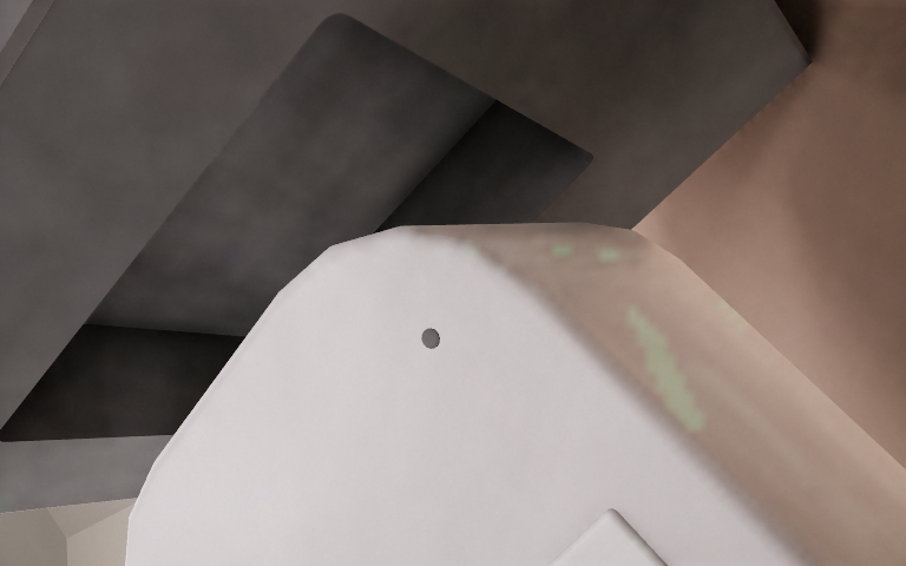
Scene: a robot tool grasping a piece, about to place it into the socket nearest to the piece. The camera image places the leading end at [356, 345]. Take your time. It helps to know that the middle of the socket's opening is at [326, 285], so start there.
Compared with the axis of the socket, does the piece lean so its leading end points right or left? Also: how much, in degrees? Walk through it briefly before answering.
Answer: Leading end at [356, 345]
30 mm back along its center line: [499, 508]
If it were straight, that would be at [463, 529]
The difference has a component of 42.7 px right
At about 7.81 px/mm, that's 42.7 / 7.81 = 5.5 mm
Its back end leans asin(5.5 / 30) = 11° that way, so its leading end points left
=> 11 deg left
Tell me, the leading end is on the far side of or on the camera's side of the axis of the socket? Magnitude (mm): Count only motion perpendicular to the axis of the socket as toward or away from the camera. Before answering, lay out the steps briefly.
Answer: Leading end at [356, 345], socket at [326, 285]
Gap along the axis ≈ 9.3 mm
Pushed straight in, it lands at [327, 295]
Its miss has a component of 9.9 px away from the camera
Scale that way ≈ 3.48 px/mm
Offset = 9.9 / 3.48 = 2.8 mm
=> 2.8 mm to the far side
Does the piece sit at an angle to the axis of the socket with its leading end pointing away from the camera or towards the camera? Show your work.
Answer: If it were straight, the piece would be seen about 64° from end-on
It's seen about 72° from end-on
Its back end leans 72 - 64 = 8° away from the camera, so its leading end points towards the camera
=> Towards
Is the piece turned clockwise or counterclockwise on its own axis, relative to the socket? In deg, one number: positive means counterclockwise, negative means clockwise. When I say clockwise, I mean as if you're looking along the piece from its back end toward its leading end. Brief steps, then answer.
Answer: Across its leading end, its midline runs from [277, 443] to [446, 233]
Matched to the socket, that would run from [273, 444] to [449, 233]
So it's rolled about 2° counterclockwise
=> 2
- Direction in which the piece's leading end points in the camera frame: [-0.66, -0.69, 0.28]
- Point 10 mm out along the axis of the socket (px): [357, 338]
